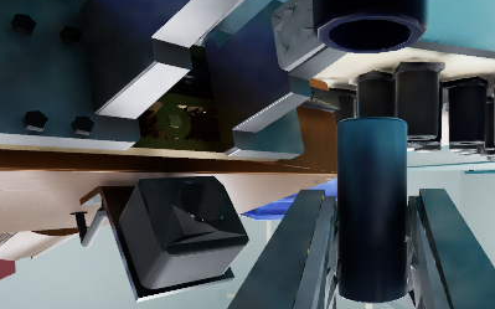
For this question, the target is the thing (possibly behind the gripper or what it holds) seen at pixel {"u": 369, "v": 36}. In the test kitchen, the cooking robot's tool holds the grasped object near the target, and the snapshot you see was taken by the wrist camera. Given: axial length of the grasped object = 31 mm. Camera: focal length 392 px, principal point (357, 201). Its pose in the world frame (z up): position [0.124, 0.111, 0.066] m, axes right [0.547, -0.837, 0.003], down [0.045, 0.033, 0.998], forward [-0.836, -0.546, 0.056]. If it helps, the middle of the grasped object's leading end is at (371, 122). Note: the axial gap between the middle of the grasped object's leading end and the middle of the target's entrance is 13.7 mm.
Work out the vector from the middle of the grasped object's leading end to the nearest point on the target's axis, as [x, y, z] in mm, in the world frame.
[2.6, 2.3, 0.0]
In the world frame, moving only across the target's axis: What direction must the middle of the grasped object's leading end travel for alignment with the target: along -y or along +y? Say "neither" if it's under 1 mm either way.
+y
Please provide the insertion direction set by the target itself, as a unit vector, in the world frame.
[0.00, 0.00, -1.00]
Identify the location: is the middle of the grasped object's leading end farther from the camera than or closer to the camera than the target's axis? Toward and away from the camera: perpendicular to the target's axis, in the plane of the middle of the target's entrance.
Farther
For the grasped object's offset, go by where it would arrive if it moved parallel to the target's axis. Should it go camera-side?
Yes.
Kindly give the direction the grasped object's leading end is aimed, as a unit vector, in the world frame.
[-0.01, -0.01, -1.00]
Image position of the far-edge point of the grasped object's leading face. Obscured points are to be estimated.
(371, 127)
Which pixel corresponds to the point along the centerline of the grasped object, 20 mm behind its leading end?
(372, 233)
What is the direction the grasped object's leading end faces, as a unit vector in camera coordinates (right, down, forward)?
[0.00, -1.00, -0.04]
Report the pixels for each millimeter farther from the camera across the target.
2.2
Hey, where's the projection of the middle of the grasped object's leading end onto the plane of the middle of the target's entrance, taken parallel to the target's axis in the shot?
(371, 43)
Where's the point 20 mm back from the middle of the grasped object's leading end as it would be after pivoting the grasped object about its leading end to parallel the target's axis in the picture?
(371, 233)
